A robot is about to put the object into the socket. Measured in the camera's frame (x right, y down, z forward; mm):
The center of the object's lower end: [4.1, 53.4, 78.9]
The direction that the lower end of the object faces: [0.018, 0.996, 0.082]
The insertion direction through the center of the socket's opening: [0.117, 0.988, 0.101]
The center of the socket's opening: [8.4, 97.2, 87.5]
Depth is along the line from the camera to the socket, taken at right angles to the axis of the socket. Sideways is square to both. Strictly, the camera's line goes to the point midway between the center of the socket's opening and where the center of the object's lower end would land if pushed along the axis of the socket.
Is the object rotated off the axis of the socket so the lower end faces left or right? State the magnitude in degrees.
6° left
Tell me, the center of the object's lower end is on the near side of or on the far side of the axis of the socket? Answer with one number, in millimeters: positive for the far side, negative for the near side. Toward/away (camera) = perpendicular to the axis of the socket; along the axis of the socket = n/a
-4.2
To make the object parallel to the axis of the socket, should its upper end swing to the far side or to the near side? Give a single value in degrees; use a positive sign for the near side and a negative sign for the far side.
1
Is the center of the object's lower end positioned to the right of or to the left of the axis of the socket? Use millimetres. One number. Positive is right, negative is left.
0.8
